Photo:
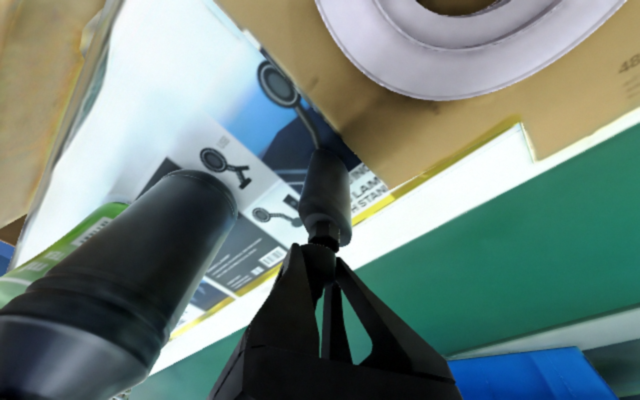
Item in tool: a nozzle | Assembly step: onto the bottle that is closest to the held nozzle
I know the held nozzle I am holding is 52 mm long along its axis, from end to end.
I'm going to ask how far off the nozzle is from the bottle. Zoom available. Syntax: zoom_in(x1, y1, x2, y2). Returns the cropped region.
zoom_in(260, 210, 360, 310)
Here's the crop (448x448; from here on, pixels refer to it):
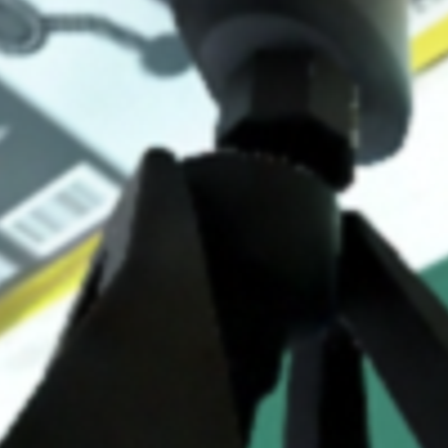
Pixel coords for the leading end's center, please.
(243, 200)
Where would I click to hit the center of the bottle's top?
(284, 163)
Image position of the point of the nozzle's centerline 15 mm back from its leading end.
(230, 307)
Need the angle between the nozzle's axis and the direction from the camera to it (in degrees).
62 degrees
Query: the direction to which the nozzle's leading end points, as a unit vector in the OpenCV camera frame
[0.10, -0.75, 0.65]
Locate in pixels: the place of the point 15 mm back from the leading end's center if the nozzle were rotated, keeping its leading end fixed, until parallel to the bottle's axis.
(231, 292)
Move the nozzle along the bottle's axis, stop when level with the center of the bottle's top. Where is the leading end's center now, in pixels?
(249, 155)
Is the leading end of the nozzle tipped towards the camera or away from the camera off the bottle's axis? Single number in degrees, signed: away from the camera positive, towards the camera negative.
-14
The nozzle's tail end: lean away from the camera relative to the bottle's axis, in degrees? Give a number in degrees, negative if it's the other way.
14
